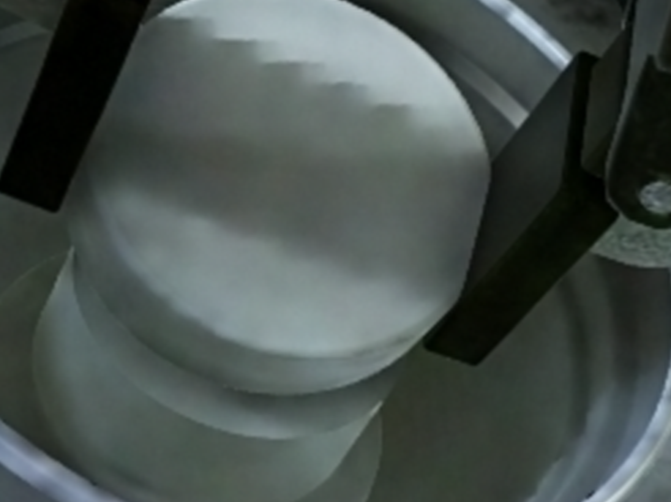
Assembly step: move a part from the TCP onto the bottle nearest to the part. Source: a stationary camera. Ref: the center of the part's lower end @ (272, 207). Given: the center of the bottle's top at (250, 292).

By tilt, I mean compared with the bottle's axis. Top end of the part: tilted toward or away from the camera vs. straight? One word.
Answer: toward
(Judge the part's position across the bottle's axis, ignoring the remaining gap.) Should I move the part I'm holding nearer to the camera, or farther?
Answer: I should move it nearer.
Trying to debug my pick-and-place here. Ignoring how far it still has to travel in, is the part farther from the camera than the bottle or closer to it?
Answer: Farther
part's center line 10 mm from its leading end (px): (296, 173)
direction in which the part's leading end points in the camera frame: [-0.48, 0.38, 0.79]
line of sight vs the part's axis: 28°
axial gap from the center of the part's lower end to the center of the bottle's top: 6.9 mm
